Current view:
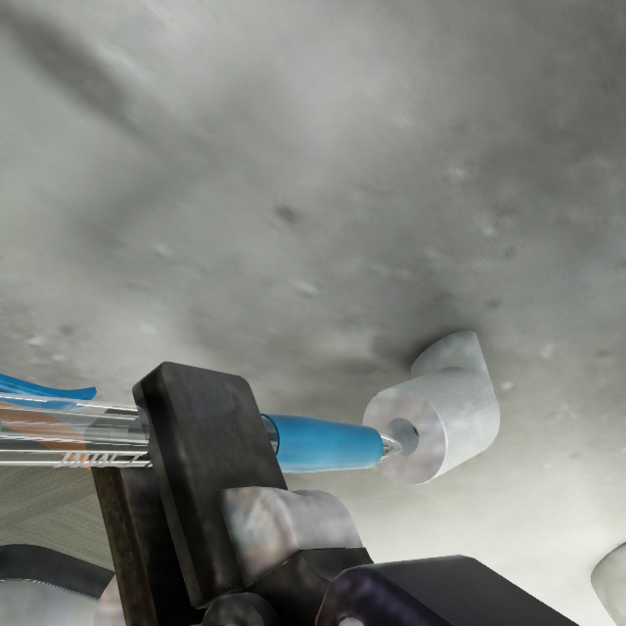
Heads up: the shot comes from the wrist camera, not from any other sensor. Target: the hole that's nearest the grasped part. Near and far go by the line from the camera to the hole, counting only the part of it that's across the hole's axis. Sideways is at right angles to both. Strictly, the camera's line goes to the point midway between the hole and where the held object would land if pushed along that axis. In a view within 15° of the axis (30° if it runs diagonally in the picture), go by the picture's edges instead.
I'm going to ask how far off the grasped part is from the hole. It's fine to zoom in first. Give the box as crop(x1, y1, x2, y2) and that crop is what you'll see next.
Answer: crop(320, 360, 460, 500)
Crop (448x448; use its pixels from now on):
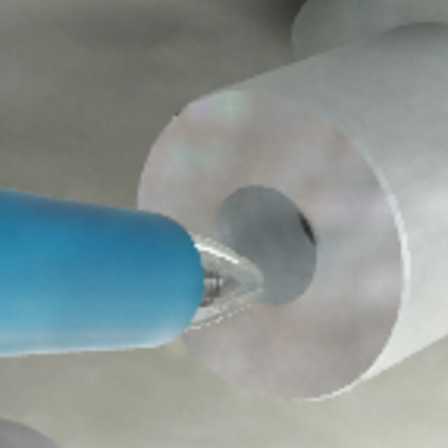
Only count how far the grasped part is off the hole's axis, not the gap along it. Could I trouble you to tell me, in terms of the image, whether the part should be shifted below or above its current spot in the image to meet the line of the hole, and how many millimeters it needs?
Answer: Above, 2.0 mm
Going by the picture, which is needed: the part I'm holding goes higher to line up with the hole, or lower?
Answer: higher
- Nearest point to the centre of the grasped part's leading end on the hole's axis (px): (250, 251)
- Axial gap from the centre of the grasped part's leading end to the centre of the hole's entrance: 2.0 mm
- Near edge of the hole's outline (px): (309, 224)
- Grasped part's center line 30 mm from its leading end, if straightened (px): (3, 396)
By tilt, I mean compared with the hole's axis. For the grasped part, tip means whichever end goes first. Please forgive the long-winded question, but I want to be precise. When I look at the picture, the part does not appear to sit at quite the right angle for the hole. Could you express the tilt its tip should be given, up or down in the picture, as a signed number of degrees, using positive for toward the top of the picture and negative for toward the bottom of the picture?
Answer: +13°
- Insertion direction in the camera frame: [0.64, -0.12, 0.76]
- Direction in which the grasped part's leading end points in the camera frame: [0.59, 0.17, 0.79]
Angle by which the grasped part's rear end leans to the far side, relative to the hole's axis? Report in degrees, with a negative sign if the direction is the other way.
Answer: -11
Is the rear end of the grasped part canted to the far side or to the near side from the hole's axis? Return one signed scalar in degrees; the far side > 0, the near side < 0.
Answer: -11
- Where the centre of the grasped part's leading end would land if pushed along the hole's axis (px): (258, 277)
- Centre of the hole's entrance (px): (264, 245)
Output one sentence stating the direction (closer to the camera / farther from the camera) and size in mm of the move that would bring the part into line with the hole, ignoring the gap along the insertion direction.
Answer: Move it 1.9 mm closer to the camera.
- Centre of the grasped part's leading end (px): (244, 283)
